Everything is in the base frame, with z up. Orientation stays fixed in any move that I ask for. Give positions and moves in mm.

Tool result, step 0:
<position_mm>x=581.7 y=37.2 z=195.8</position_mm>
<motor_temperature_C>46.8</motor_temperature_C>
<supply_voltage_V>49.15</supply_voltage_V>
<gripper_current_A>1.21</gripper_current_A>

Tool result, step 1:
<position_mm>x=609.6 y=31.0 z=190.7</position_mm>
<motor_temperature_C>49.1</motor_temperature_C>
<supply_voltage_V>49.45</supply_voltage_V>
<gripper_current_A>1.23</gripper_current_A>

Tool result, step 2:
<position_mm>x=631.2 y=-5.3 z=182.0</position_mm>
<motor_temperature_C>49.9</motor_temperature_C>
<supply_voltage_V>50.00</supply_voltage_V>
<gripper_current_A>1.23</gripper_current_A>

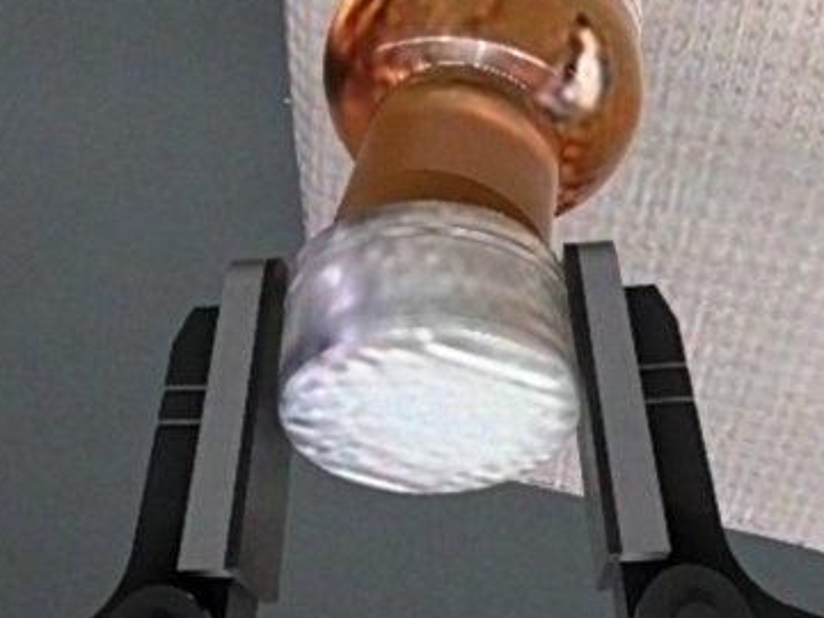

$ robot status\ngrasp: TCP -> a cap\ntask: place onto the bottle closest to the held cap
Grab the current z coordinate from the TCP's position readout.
182.0 mm
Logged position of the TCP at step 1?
x=609.6 y=31.0 z=190.7
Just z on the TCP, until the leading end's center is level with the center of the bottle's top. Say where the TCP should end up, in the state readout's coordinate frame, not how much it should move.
x=631.2 y=-5.3 z=174.3
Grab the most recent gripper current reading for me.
1.23 A
